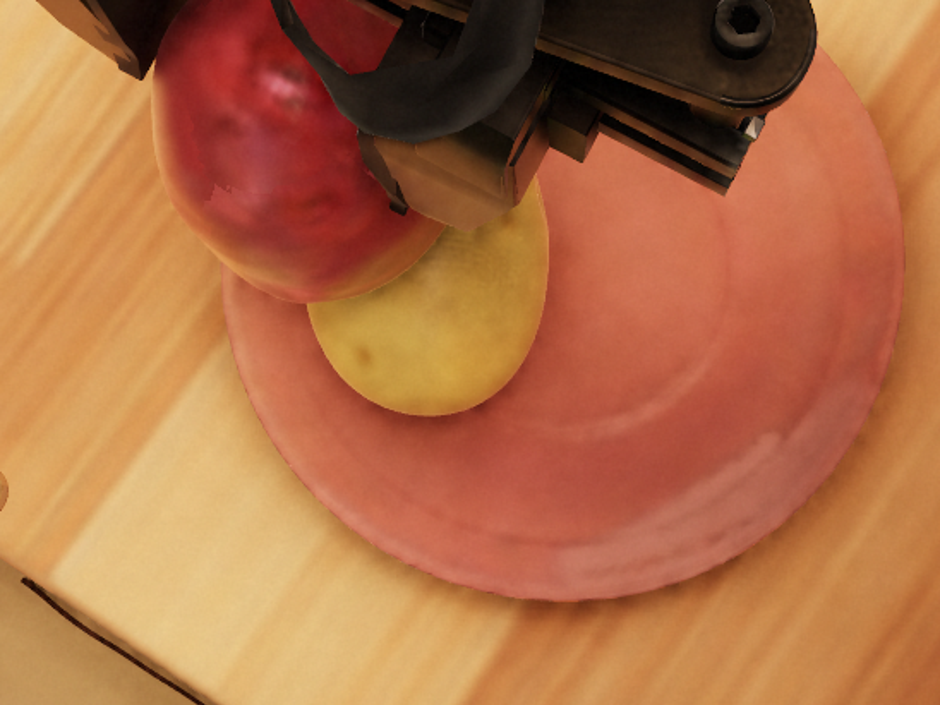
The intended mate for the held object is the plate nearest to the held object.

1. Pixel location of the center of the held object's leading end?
(331, 146)

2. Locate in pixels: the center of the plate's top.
(565, 262)

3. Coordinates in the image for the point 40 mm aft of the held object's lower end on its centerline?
(278, 83)

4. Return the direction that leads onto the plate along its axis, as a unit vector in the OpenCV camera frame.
[-0.04, 0.15, 0.99]

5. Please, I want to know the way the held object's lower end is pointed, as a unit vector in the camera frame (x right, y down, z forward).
[-0.02, -0.01, 1.00]

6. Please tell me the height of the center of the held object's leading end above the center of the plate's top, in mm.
33.8 mm

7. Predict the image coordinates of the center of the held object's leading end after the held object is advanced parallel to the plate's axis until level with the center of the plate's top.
(360, 221)

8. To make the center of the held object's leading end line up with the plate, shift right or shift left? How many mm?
right, 27.5 mm

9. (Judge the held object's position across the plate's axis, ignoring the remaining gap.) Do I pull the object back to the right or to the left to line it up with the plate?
right

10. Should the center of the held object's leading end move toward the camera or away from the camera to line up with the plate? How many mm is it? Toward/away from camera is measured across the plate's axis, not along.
toward, 12.0 mm

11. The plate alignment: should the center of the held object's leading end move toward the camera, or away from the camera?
toward

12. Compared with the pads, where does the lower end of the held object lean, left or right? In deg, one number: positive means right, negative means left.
0

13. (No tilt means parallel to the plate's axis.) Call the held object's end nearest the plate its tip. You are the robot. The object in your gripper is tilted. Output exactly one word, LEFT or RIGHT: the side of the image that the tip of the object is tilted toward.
RIGHT

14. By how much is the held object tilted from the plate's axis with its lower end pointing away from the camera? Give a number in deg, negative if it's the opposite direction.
9

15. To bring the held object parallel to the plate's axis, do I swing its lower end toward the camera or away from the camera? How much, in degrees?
toward, 9°
